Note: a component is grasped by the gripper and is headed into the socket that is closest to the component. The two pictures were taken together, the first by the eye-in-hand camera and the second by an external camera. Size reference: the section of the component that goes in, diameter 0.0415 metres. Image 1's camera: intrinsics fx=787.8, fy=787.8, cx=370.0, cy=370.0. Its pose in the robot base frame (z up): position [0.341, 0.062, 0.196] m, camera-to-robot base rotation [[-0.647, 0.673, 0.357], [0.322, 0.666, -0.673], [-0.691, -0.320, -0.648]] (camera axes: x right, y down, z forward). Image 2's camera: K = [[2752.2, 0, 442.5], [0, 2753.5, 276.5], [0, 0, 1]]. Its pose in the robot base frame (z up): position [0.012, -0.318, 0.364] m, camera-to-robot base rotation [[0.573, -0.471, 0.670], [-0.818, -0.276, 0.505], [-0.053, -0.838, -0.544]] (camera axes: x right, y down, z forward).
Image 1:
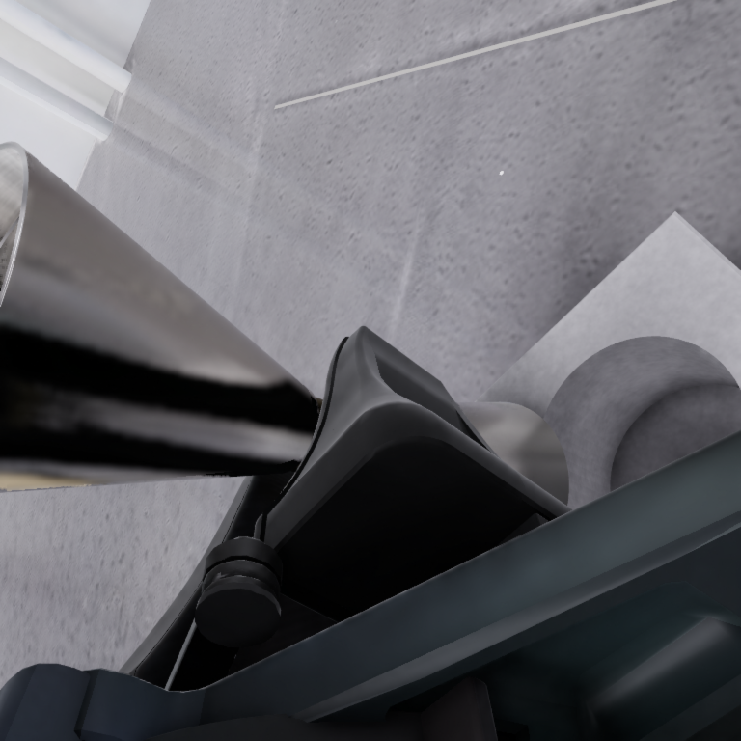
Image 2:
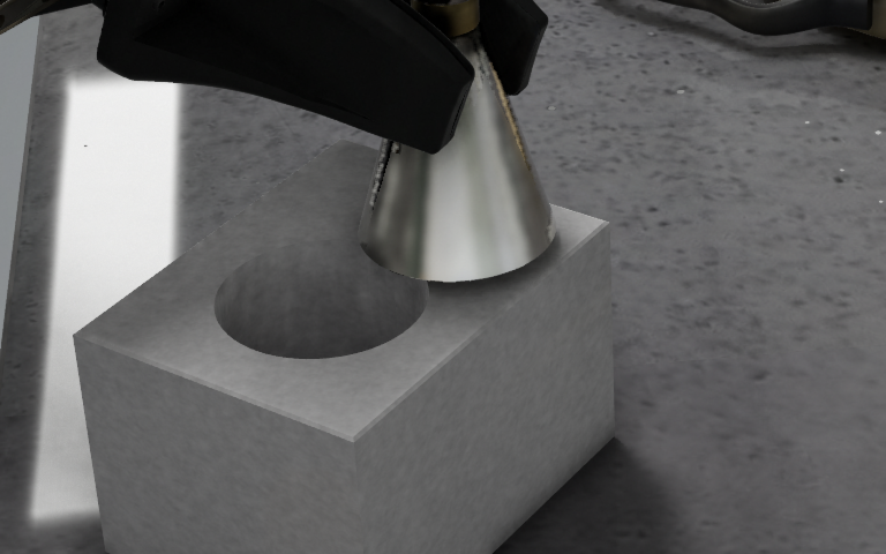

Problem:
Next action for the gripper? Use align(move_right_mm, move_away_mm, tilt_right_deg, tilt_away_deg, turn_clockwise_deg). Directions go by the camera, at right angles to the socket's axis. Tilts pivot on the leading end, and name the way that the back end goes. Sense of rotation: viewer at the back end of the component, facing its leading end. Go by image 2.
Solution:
align(-29.0, -18.0, 0, -1, 0)
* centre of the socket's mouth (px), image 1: [633, 441]
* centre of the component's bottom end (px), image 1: [486, 494]
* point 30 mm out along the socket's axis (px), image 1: [550, 395]
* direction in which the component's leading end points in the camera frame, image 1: [0.70, 0.30, 0.65]
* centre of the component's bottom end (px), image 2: [457, 229]
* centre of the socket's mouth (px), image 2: [321, 297]
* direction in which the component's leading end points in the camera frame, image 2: [0.05, 0.85, 0.53]
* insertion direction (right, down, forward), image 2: [0.05, 0.84, 0.54]
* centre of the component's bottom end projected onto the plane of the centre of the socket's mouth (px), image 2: [457, 240]
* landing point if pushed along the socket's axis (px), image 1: [492, 496]
